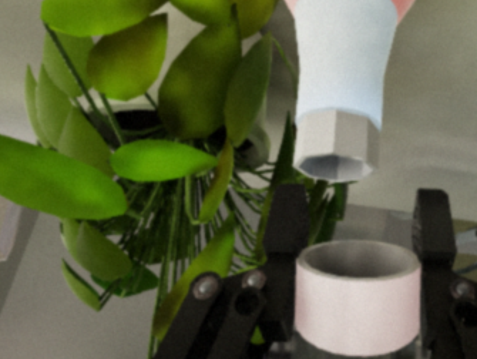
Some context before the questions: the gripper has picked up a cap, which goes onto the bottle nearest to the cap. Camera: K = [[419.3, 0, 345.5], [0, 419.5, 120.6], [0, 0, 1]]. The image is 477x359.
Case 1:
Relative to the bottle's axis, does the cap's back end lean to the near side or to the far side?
Far side

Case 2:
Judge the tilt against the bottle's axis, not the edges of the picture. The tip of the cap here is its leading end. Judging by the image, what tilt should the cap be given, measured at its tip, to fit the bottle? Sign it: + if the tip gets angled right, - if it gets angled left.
1.9°

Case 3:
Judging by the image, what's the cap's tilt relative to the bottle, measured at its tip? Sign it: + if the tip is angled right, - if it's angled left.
-1.9°

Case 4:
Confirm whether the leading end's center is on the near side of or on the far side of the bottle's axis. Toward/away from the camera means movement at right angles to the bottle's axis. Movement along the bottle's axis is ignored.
Near side

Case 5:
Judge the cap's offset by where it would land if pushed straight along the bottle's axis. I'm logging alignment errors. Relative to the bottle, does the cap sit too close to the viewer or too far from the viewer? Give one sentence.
It sits too close to the viewer.

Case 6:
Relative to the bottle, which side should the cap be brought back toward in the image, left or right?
Left

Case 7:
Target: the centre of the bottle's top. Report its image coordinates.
[335, 168]

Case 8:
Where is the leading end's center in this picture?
[358, 257]

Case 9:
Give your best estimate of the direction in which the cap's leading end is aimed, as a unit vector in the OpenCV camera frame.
[0.02, -1.00, 0.00]

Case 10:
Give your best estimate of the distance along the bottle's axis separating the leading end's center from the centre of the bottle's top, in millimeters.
25.6

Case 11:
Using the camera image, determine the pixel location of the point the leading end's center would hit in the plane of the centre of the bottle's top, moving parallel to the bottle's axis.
[362, 158]

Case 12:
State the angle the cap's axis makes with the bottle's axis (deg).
26.4
